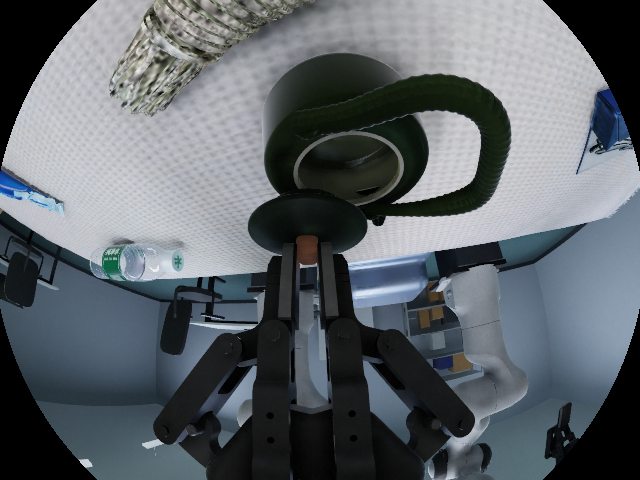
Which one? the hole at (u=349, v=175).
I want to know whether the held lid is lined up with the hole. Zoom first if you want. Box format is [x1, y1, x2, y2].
[150, 50, 460, 360]
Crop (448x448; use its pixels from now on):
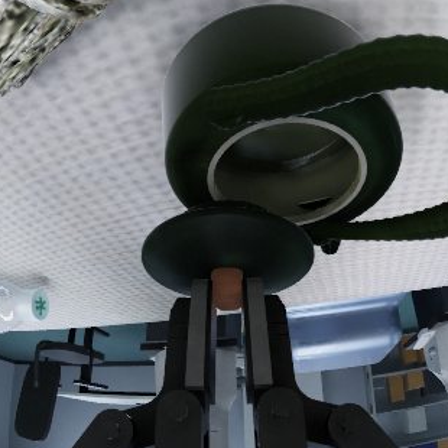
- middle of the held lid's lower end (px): (227, 235)
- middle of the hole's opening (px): (288, 182)
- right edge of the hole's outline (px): (360, 180)
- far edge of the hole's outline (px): (286, 224)
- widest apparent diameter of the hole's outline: 148 px
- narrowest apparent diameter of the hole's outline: 99 px
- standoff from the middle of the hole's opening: 11.0 mm
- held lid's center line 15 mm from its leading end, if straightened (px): (228, 272)
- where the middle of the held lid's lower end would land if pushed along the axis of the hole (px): (227, 212)
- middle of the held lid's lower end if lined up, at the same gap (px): (292, 206)
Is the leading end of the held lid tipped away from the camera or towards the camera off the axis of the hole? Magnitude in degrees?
1.3° away
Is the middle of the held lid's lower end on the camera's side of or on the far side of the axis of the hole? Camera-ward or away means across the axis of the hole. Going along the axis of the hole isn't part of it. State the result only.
far side
